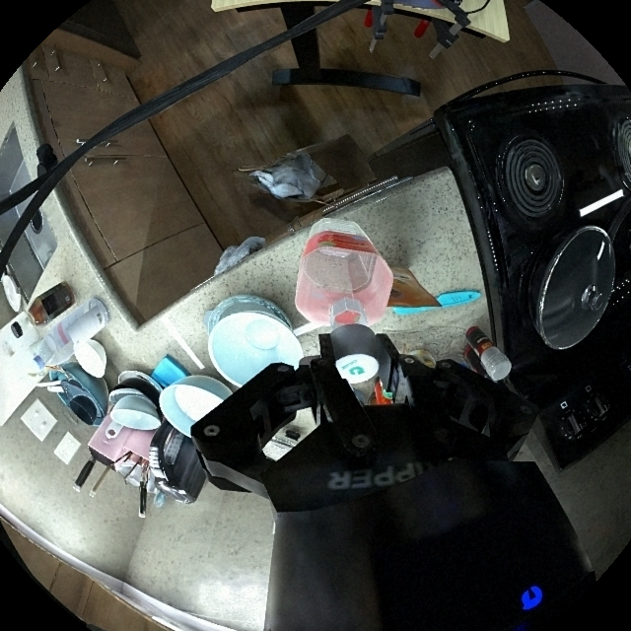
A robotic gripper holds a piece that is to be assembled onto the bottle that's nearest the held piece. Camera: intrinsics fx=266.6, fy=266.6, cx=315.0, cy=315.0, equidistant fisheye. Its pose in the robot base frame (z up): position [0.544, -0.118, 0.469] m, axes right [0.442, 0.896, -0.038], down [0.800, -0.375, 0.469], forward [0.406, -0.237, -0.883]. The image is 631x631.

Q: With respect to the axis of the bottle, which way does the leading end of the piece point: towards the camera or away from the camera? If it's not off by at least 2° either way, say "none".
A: towards
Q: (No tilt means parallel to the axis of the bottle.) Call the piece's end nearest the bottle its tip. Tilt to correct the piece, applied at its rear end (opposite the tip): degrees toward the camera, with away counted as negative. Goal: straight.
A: 13°
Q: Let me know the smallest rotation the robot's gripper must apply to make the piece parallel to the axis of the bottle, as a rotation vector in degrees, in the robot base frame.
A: [-3, -13, 0]
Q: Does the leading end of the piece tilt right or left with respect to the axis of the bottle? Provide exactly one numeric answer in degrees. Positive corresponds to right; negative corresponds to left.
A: 0
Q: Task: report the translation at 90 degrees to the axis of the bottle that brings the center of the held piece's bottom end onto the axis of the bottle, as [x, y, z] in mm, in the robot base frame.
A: [-0.3, 0.0, 0.0]
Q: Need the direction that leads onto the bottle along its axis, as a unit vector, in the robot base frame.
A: [0.00, 0.00, -1.00]
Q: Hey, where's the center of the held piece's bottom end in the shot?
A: x=351, y=341
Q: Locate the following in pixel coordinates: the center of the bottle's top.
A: x=348, y=325
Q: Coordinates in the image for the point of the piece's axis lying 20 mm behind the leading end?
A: x=354, y=365
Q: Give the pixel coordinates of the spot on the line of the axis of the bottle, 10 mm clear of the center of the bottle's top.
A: x=349, y=332
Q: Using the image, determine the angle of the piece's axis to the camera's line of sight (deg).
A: 47°
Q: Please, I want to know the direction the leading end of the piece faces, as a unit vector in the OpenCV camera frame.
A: [-0.01, -0.65, 0.76]
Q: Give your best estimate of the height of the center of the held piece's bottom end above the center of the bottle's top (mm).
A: 20.8 mm
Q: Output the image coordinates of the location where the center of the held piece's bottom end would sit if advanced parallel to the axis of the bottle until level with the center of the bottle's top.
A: x=348, y=325
